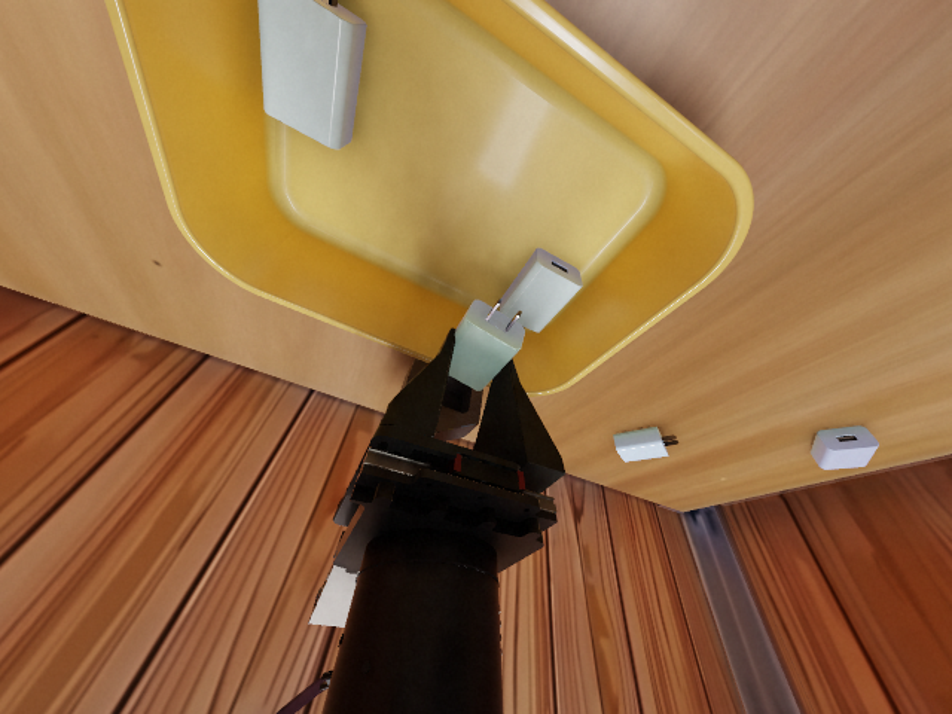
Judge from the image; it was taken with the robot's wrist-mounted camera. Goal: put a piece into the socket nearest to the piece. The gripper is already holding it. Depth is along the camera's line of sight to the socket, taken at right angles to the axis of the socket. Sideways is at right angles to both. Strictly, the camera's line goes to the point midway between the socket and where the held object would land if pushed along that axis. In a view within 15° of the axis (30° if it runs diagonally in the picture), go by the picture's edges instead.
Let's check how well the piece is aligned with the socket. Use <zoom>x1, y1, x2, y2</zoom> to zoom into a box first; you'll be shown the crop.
<zoom>360, 250, 570, 460</zoom>
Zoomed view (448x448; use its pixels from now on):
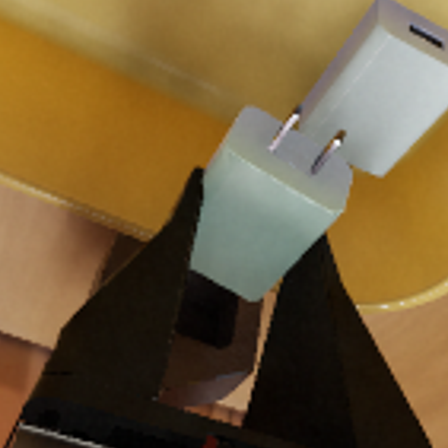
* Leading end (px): (220, 253)
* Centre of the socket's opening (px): (185, 300)
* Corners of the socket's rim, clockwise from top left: (140, 249), (240, 288), (231, 352), (121, 313)
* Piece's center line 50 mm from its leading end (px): (297, 152)
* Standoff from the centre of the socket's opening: 37.2 mm
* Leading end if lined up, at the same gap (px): (227, 244)
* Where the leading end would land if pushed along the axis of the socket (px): (178, 308)
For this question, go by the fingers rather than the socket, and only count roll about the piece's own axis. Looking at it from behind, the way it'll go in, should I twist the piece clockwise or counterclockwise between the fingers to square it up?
counterclockwise
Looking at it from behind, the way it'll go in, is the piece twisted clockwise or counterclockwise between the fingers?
clockwise
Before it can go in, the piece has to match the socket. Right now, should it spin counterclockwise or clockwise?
counterclockwise
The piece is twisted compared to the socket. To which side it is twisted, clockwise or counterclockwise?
Clockwise
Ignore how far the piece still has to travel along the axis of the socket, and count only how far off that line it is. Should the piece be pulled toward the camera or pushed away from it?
pushed
